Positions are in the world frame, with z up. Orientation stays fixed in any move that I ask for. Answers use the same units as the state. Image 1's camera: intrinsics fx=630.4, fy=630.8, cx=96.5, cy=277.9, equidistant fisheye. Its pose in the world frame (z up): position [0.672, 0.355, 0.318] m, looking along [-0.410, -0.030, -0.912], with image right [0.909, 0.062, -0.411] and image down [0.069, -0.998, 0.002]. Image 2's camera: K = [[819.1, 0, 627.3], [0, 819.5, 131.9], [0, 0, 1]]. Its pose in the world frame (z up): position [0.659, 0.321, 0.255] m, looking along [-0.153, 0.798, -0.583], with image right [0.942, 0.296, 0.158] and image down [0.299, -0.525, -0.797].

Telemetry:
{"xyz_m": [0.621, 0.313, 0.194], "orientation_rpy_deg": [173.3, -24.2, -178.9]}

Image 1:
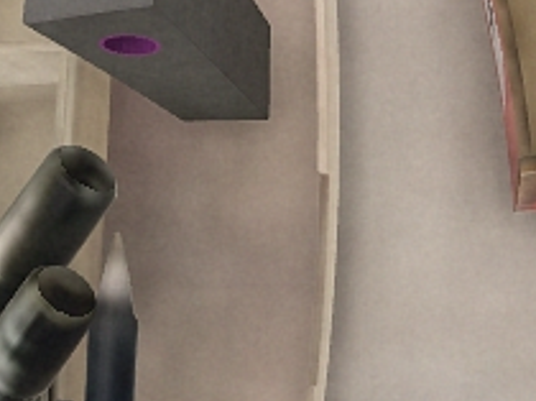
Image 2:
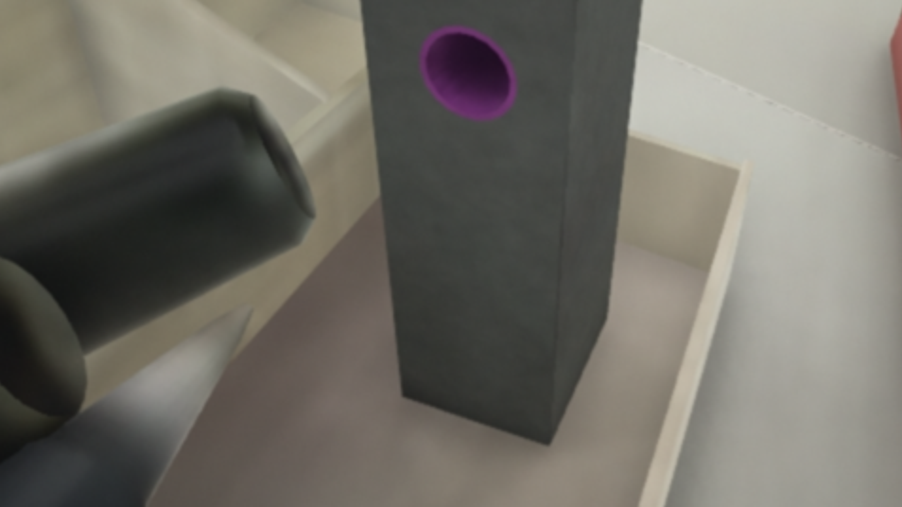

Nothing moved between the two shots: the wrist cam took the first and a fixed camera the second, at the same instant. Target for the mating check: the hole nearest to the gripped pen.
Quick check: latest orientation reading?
[173.3, -24.2, -178.9]

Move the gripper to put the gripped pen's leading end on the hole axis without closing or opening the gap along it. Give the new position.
[0.622, 0.313, 0.197]

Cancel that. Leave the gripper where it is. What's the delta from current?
[0.000, 0.000, 0.000]
